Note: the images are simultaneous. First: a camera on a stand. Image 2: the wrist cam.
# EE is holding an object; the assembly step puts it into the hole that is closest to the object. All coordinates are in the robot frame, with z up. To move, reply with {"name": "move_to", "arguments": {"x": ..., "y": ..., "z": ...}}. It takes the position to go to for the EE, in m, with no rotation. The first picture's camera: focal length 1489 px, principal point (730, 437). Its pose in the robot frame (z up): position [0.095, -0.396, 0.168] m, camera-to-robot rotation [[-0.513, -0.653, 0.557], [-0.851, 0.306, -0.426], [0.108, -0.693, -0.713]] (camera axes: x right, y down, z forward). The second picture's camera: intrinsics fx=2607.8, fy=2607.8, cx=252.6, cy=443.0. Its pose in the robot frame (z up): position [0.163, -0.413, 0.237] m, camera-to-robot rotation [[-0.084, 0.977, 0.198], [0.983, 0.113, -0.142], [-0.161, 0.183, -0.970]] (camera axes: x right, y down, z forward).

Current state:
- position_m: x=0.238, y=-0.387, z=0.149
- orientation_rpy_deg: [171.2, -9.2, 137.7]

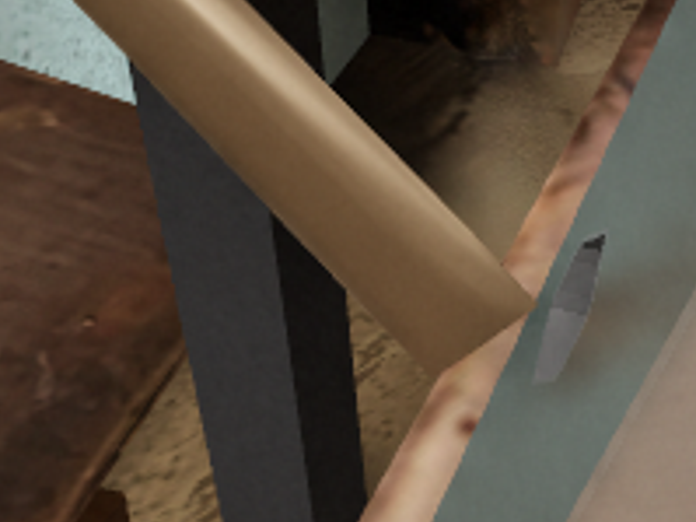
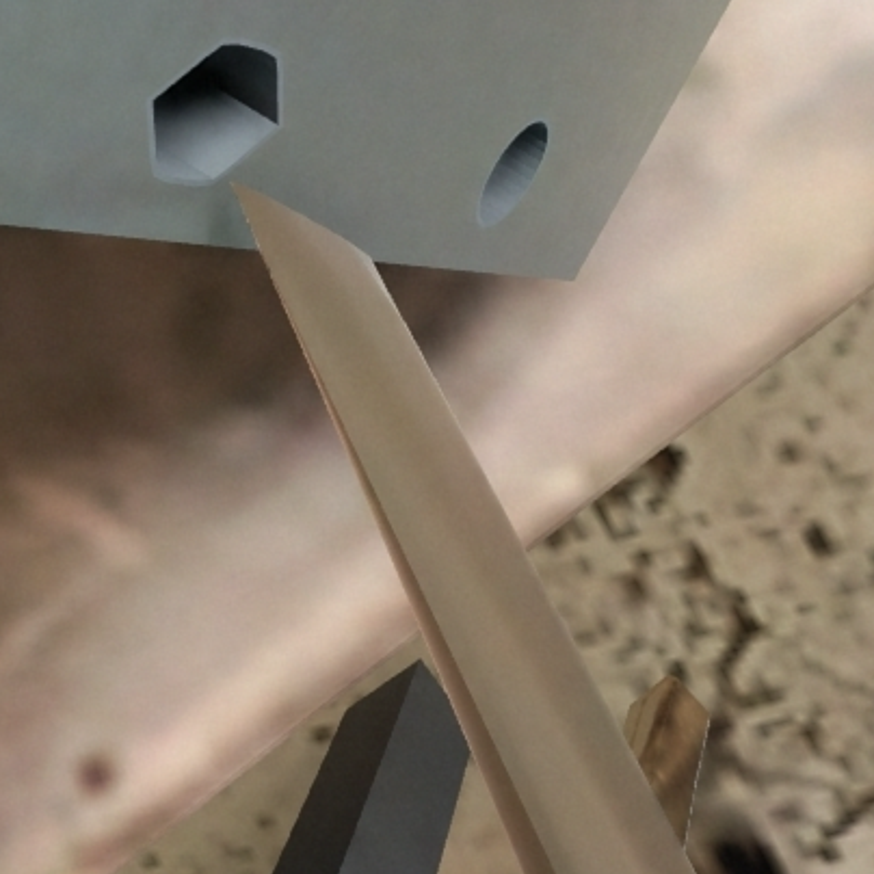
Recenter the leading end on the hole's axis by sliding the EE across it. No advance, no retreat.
{"name": "move_to", "arguments": {"x": 0.233, "y": -0.388, "z": 0.158}}
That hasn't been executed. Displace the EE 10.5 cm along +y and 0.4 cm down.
{"name": "move_to", "arguments": {"x": 0.238, "y": -0.282, "z": 0.145}}
